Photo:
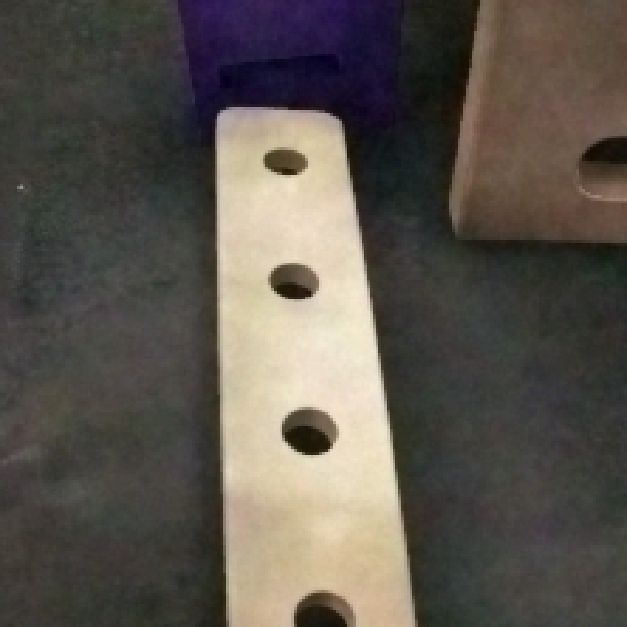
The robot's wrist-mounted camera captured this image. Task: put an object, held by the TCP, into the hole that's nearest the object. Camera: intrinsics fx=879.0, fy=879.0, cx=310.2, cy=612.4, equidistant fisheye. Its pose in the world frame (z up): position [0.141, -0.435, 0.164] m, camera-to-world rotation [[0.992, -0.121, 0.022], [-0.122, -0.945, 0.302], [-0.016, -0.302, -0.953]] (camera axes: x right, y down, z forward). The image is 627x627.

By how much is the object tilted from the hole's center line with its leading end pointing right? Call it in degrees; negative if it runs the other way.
3
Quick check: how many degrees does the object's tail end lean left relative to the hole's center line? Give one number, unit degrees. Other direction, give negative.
3
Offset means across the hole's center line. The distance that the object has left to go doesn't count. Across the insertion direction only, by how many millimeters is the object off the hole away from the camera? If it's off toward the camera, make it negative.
+3 mm
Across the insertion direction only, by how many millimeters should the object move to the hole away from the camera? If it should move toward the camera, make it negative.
-3 mm
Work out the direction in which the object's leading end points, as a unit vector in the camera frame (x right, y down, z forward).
[-0.07, -0.93, 0.35]
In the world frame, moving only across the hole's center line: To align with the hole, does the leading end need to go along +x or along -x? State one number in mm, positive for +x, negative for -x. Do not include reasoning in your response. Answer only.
3
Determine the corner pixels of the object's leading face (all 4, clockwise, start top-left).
(222, 105), (333, 109), (329, 129), (221, 125)
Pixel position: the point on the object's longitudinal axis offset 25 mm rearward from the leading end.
(282, 181)
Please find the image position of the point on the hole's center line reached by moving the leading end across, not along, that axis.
(287, 106)
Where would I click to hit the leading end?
(276, 116)
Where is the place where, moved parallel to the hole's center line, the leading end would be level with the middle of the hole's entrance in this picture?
(270, 80)
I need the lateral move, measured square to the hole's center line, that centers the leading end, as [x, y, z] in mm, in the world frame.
[2.8, 0.0, 3.1]
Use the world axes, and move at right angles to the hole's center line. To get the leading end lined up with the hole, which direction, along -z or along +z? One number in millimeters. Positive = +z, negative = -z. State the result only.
3
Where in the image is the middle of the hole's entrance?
(280, 70)
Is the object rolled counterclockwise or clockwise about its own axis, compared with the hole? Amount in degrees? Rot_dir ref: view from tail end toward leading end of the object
8° clockwise
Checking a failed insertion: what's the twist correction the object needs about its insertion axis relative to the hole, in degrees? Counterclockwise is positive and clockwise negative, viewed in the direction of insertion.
8°
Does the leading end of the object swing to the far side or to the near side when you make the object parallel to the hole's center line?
Near side
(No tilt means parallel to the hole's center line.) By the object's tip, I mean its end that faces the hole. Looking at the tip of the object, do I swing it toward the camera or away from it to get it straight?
Toward
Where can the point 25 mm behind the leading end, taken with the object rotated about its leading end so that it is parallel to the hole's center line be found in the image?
(289, 184)
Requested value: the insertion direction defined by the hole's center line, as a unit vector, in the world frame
[-0.02, 1.00, 0.00]
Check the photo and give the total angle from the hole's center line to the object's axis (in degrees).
5
